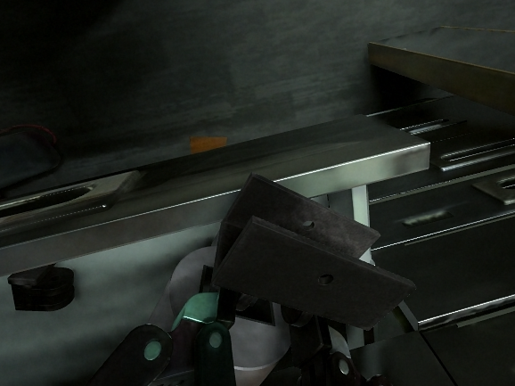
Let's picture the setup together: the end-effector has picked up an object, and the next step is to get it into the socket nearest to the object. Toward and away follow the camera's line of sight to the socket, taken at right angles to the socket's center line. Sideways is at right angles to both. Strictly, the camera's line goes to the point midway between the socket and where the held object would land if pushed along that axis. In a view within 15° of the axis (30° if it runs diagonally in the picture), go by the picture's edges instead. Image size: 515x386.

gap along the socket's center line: 19.1 mm
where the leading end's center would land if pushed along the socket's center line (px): (241, 329)
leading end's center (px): (259, 304)
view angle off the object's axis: 45°
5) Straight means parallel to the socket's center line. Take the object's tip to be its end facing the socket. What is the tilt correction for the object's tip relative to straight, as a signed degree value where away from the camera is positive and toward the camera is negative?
-3°
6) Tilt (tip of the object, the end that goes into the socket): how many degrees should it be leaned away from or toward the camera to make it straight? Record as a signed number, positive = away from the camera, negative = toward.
-3°
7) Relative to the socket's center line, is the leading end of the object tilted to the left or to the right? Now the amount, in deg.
left, 2°
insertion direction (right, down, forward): [-0.49, 0.82, 0.28]
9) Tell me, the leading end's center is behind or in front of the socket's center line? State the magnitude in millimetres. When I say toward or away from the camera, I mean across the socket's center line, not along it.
in front, 16.8 mm
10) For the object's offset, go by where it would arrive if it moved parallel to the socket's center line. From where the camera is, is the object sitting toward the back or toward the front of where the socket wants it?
front
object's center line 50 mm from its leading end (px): (315, 233)
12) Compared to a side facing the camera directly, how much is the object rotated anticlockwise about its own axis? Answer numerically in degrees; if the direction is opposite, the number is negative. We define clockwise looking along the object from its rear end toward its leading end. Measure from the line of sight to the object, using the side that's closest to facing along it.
+36
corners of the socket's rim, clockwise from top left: (206, 266), (267, 285), (272, 323), (200, 306)
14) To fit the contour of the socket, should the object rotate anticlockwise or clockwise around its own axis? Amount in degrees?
anticlockwise, 1°
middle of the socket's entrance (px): (238, 294)
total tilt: 4°
